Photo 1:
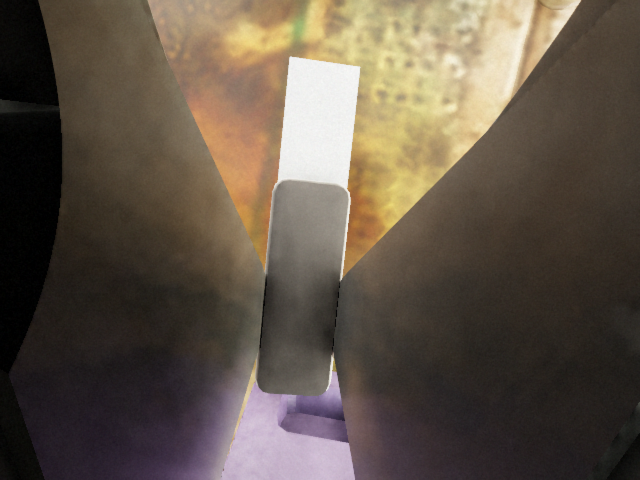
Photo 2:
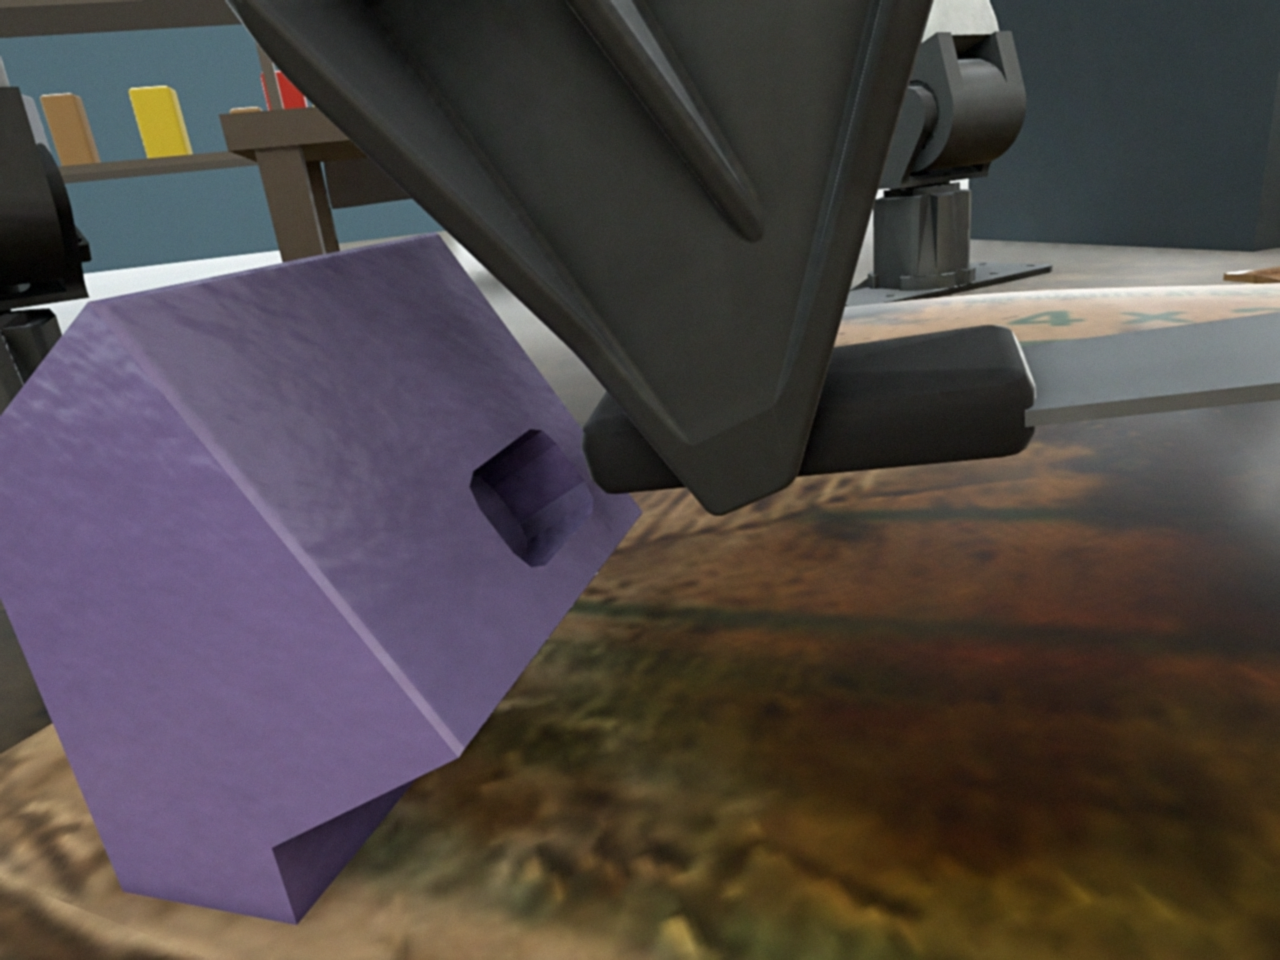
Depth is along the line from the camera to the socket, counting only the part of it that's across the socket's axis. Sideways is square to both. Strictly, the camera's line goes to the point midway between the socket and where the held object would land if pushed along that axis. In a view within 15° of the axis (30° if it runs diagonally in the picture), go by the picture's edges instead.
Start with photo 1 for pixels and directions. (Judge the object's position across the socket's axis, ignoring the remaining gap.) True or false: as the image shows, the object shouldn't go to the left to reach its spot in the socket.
True
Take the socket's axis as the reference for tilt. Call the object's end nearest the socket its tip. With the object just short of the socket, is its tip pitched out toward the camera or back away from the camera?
Out toward the camera
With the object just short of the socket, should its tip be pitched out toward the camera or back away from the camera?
Back away from the camera
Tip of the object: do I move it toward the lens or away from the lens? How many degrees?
Away from the lens, 25.3°
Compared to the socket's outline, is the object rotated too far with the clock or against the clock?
against
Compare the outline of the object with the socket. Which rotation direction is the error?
Counterclockwise
